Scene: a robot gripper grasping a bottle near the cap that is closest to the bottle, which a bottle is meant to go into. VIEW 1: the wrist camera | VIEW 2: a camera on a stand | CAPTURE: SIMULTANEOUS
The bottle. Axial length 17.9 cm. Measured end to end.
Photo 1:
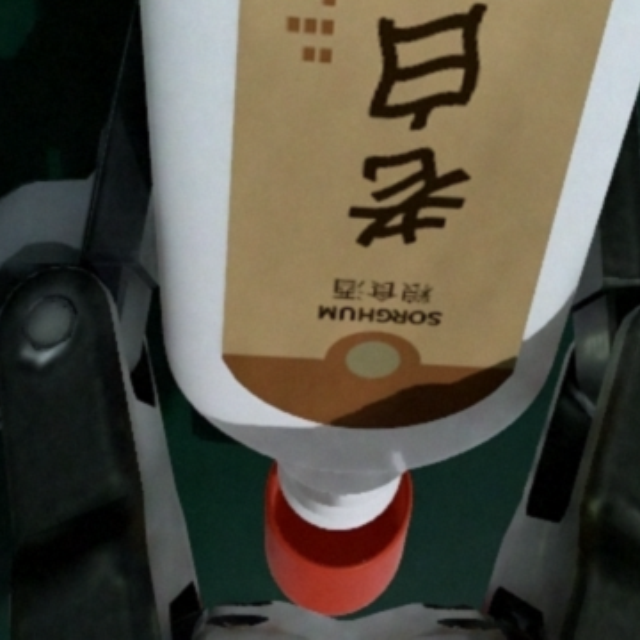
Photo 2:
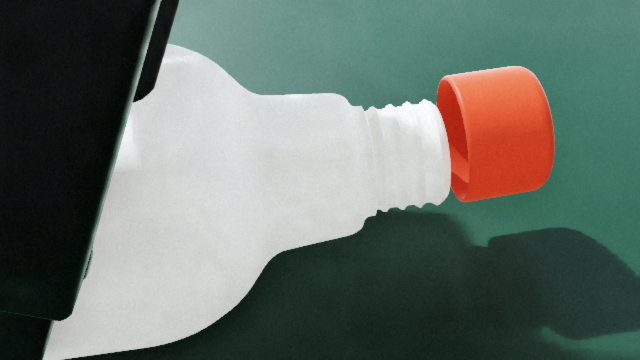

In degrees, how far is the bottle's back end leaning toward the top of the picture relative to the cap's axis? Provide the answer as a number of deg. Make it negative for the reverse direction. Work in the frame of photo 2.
1
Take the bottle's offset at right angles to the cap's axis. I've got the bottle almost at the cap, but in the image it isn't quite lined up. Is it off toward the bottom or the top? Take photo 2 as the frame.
bottom
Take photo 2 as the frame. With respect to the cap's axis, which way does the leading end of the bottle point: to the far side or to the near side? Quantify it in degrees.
far side, 1°
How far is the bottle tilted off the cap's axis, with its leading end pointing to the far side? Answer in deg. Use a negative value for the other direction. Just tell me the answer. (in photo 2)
1
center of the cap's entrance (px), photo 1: x=339, y=489
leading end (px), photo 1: x=339, y=466
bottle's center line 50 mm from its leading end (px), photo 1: x=358, y=303
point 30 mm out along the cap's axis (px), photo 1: x=350, y=394
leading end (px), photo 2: x=438, y=151
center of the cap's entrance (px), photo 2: x=451, y=139
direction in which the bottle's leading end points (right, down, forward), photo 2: [0.99, -0.13, 0.03]
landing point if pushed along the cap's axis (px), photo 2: x=452, y=149
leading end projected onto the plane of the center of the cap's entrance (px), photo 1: x=338, y=476
